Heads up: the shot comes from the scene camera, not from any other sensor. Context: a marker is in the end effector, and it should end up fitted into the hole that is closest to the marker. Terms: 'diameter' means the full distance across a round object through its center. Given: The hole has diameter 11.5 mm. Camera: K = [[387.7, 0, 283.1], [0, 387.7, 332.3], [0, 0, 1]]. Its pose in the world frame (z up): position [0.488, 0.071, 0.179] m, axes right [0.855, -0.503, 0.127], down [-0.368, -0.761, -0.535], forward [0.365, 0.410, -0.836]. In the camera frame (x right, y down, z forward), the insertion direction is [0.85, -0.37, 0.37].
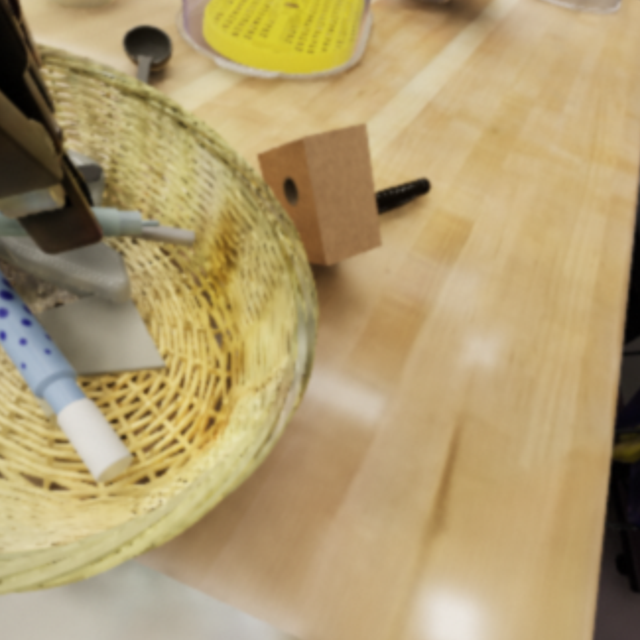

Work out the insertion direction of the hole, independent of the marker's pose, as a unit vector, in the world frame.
[1.00, 0.00, 0.00]
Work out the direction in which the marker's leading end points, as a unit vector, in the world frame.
[0.96, -0.15, -0.23]
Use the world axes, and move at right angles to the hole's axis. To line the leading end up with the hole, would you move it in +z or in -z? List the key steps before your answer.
Move down in the image ≈ 1.6 mm, along [0.00, -0.68, -0.73]
Move away from the camera ≈ -9.5 mm, along [0.00, 0.73, -0.68]
z: 1.6 × -0.73 + -9.5 × -0.68 = 5.3 mm
=> +z
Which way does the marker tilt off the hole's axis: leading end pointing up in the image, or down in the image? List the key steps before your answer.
Leading end at (160, 223)
50 mm back along its center line: (18, 221)
If it were straight, that would be at (31, 258)
The difference has a component of 39.7 px up in the image
At about 2.97 px/mm, that's 39.7 / 2.97 = 13.4 mm
Its back end leans asin(13.4 / 50) = 16° that way, so its leading end points down in the image
=> down
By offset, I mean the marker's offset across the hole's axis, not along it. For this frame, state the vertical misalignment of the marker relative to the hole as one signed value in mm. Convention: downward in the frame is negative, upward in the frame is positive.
+1.6 mm
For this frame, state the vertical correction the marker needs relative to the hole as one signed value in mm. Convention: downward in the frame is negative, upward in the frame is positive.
-1.6 mm
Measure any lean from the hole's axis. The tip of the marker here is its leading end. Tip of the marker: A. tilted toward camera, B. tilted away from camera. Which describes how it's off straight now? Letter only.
B
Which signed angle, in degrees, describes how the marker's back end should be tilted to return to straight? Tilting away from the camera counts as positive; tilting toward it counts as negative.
+3°
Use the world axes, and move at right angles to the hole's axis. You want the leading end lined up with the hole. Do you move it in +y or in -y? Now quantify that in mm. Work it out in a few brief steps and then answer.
Move down in the image ≈ 1.6 mm, along [0.00, -0.68, -0.73]
Move away from the camera ≈ -9.5 mm, along [0.00, 0.73, -0.68]
y: 1.6 × -0.68 + -9.5 × 0.73 = -8.0 mm
=> -y, 8.0 mm
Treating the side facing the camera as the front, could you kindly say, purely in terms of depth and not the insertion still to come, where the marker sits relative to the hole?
Behind it
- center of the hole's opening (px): (290, 191)
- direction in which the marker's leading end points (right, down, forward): [0.87, -0.12, 0.48]
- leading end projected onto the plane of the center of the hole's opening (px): (280, 190)
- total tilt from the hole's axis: 16°
